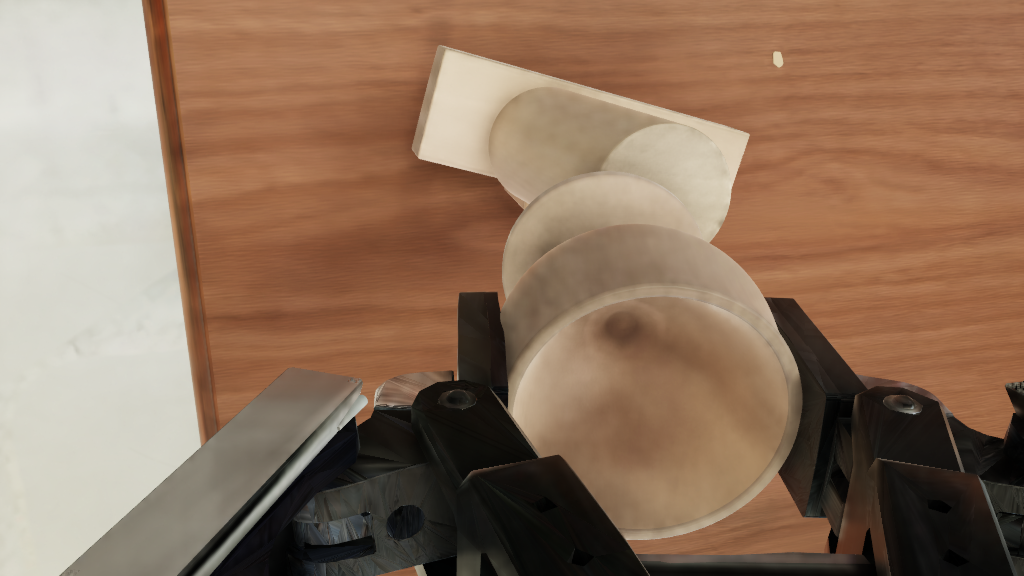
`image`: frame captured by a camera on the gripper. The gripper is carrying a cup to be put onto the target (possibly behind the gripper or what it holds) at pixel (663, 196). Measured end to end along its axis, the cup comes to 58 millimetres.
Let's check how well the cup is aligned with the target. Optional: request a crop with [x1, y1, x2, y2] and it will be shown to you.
[330, 10, 890, 570]
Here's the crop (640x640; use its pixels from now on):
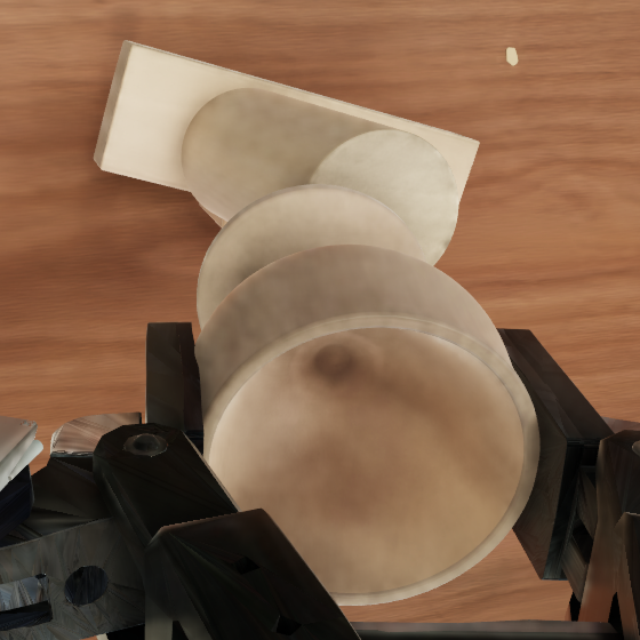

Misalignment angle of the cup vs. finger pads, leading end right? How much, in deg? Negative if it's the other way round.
+0.2

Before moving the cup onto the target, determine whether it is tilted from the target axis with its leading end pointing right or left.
Right

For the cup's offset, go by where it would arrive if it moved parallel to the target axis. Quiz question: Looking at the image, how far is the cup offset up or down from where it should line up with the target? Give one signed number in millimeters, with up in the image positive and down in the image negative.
-11.7 mm

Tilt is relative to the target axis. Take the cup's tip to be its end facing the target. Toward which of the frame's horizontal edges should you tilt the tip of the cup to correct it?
Toward the bottom edge

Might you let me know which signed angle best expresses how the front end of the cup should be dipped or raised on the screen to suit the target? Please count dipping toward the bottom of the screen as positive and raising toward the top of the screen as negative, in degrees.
+7.7°

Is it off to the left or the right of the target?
left
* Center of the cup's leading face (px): (310, 290)
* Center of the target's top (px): (380, 213)
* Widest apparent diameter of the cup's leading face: 229 px
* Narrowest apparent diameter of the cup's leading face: 205 px
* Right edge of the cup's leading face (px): (424, 291)
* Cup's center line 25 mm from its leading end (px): (330, 355)
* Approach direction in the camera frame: [-0.22, -0.30, 0.93]
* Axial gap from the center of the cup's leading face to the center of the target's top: 8.0 mm
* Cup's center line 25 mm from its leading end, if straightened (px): (359, 334)
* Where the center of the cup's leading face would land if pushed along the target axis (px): (297, 278)
